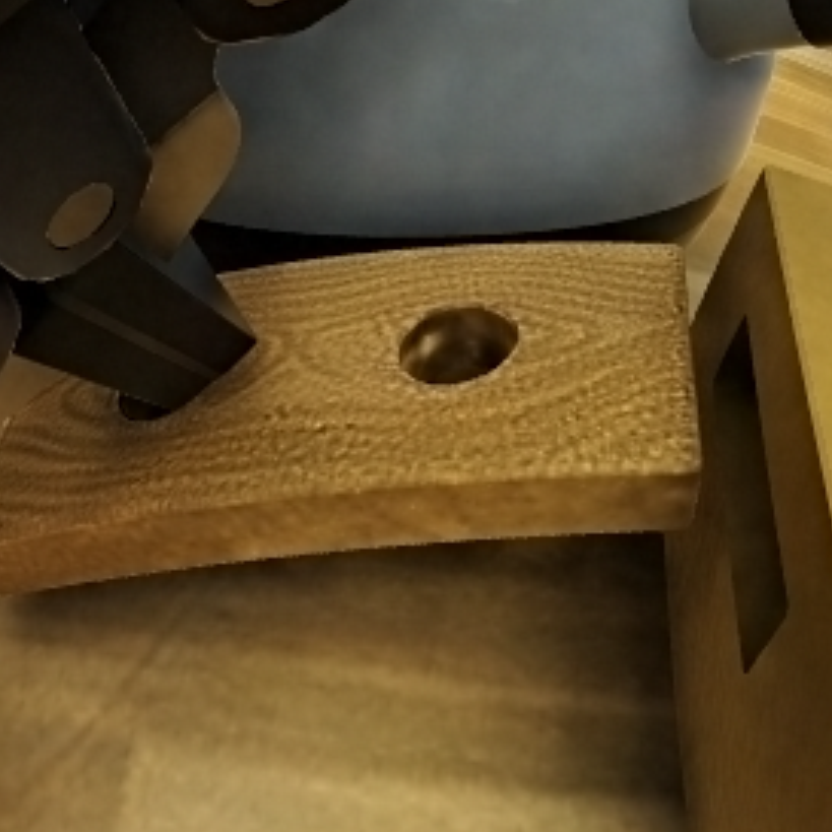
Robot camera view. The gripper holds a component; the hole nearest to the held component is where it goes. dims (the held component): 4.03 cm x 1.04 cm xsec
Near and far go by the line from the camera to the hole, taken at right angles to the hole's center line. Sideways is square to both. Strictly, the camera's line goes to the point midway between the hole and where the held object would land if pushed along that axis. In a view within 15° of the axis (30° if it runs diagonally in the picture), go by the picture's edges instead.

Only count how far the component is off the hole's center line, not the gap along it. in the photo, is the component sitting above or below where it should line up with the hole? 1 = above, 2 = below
1
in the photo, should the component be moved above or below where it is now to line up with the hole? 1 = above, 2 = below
2
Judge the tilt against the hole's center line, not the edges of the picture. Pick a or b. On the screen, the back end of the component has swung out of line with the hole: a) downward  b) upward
a
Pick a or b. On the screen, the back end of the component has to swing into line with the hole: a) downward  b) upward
b
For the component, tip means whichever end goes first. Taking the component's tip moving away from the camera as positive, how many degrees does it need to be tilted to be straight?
6°
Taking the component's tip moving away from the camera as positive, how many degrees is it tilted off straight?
-6°
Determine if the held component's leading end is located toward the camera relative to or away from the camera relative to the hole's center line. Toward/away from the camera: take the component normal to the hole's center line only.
Away
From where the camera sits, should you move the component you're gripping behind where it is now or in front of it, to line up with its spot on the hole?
In front
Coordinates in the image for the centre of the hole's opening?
(742, 472)
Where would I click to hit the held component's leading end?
(687, 370)
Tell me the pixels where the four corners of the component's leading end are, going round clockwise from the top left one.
(685, 241), (707, 469), (695, 533), (674, 303)
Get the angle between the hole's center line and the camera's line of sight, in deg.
72
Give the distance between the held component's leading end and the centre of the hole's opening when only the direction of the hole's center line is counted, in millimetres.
4.3
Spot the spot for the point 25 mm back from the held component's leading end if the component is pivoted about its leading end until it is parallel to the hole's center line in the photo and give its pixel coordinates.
(475, 336)
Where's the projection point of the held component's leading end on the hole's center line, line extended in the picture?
(702, 465)
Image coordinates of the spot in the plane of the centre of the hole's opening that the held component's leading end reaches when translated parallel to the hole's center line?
(721, 377)
